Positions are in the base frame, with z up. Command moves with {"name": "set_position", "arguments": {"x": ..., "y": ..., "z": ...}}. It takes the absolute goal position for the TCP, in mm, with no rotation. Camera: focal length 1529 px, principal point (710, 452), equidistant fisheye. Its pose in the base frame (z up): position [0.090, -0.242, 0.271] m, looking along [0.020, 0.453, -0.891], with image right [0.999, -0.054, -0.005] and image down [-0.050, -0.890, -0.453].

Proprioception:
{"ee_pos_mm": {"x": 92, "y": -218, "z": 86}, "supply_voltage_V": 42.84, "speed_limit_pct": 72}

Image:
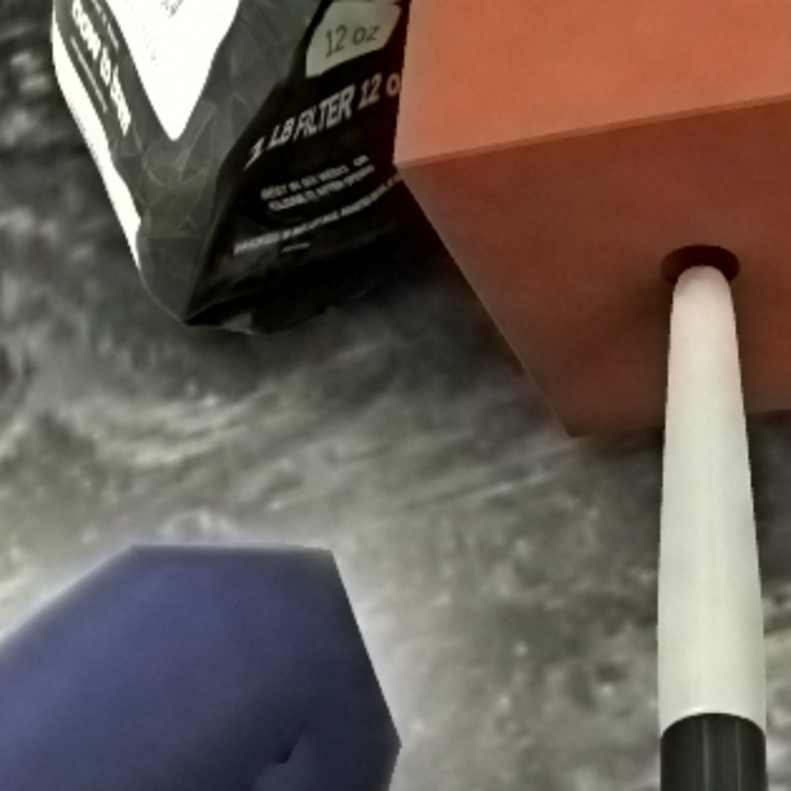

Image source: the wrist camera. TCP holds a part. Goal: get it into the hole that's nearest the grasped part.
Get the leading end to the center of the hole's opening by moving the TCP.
{"name": "set_position", "arguments": {"x": 92, "y": -216, "z": 86}}
